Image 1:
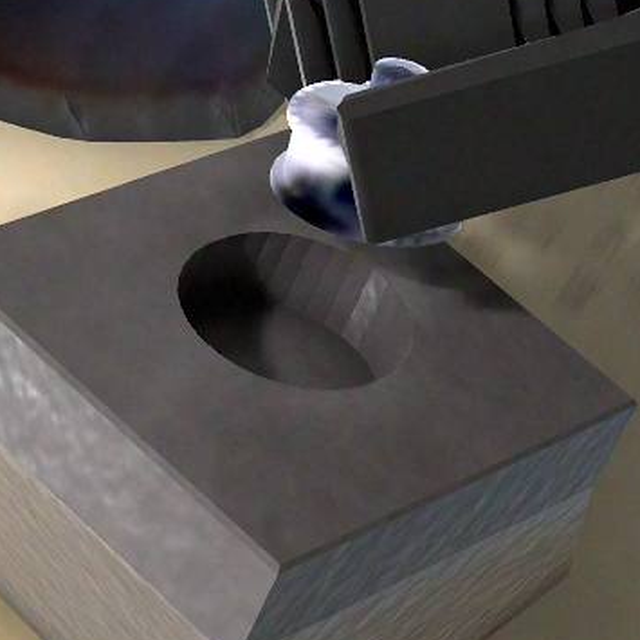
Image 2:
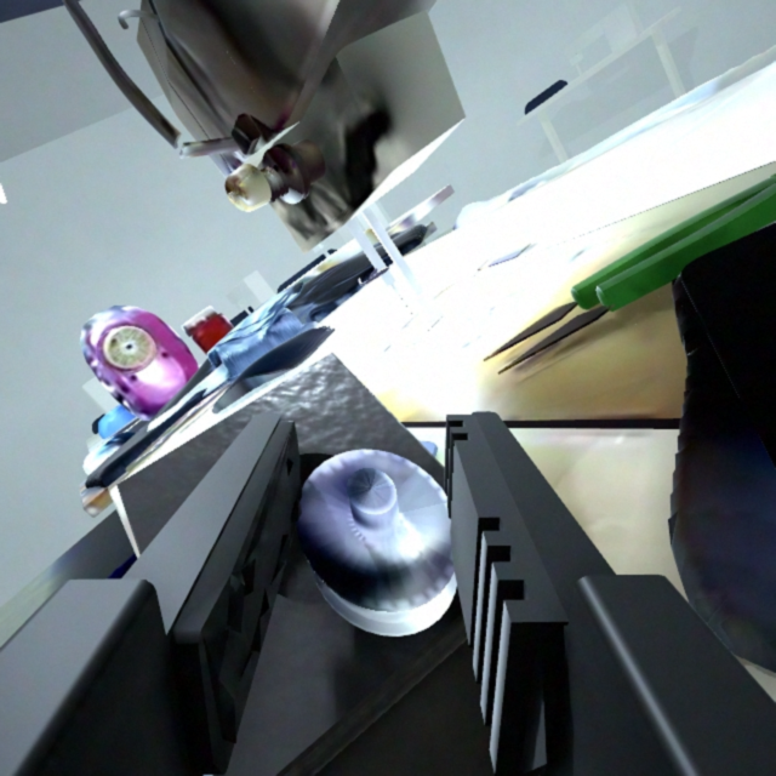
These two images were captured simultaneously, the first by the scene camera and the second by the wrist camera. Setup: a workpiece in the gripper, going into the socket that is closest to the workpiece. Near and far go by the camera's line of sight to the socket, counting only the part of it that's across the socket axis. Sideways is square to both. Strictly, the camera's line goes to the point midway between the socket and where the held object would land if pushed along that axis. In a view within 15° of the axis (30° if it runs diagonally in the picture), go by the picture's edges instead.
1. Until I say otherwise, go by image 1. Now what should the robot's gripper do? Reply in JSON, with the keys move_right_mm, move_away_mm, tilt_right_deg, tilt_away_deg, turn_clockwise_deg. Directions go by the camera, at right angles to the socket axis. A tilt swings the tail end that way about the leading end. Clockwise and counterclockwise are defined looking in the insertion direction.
{"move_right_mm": -1.8, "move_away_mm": -16.5, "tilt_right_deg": 6, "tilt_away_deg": -7, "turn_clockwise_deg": 0}
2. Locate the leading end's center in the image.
x=366, y=197
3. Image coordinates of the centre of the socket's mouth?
x=296, y=308
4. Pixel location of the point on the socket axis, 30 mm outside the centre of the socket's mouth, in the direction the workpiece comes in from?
x=400, y=86
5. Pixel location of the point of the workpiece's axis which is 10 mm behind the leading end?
x=394, y=117
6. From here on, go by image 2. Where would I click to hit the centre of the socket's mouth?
x=311, y=519
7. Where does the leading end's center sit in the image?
x=381, y=551
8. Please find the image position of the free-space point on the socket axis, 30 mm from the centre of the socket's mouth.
x=243, y=419
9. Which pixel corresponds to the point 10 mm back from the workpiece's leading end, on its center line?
x=379, y=520
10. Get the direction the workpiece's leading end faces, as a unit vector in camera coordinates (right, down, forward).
[0.02, 0.67, 0.74]
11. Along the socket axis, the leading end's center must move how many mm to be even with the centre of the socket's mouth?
6 mm
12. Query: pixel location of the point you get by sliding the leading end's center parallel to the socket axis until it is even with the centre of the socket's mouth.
x=388, y=566
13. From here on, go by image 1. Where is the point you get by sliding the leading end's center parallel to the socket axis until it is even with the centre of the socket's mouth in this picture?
x=346, y=241
